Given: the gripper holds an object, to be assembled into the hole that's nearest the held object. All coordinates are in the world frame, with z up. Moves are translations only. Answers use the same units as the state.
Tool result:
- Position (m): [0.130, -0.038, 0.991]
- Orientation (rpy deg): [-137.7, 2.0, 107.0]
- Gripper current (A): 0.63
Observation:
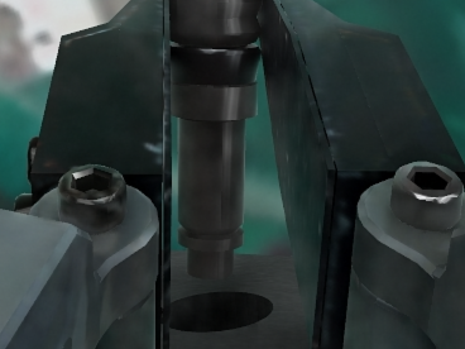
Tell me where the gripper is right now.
[0.130, -0.038, 0.991]
